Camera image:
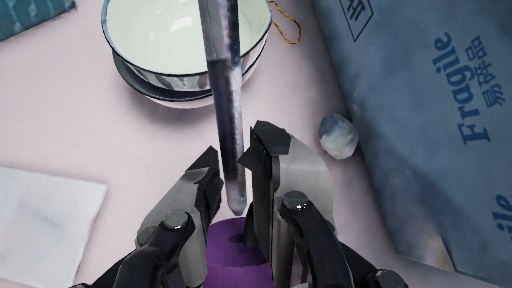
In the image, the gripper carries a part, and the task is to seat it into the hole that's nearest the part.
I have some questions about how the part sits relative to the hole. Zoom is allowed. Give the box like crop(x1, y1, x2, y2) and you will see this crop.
crop(180, 140, 310, 270)
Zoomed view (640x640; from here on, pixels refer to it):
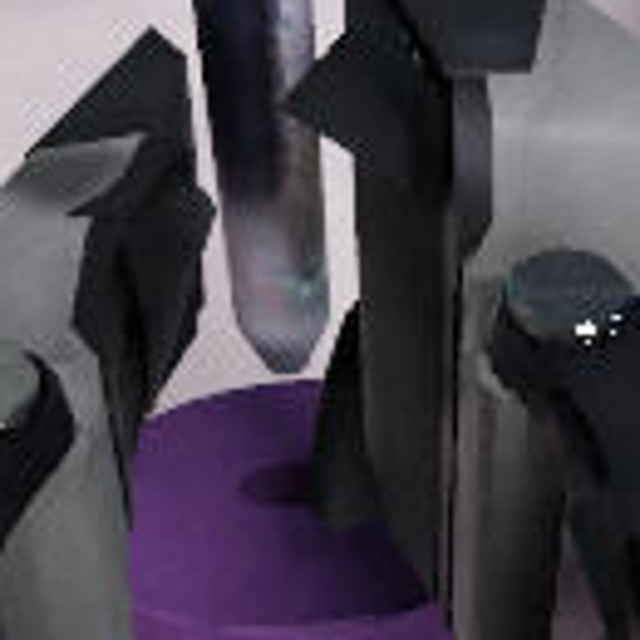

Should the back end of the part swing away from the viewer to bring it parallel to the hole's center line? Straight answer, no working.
yes

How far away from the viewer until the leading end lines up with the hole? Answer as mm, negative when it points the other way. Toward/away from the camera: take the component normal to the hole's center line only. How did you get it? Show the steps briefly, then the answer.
Leading end at (287,365), hole at (299,483)
Gap along the axis ≈ 14.8 mm
Pushed straight in, it lands at (294,481)
Its miss has a component of 2.8 px away from the viewer
Scale that way ≈ 4.45 px/mm
Offset = 2.8 / 4.45 = 0.6 mm
Answer: -0.6

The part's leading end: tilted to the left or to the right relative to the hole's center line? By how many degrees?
1° right

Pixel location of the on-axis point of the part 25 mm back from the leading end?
(273,228)

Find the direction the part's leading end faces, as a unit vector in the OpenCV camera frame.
[0.02, 0.73, 0.68]

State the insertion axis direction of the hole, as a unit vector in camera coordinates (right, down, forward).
[0.04, 0.97, 0.22]

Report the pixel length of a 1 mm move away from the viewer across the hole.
4.5

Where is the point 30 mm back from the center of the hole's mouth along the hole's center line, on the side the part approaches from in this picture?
(284,244)

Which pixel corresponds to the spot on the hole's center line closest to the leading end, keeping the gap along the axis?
(292,367)
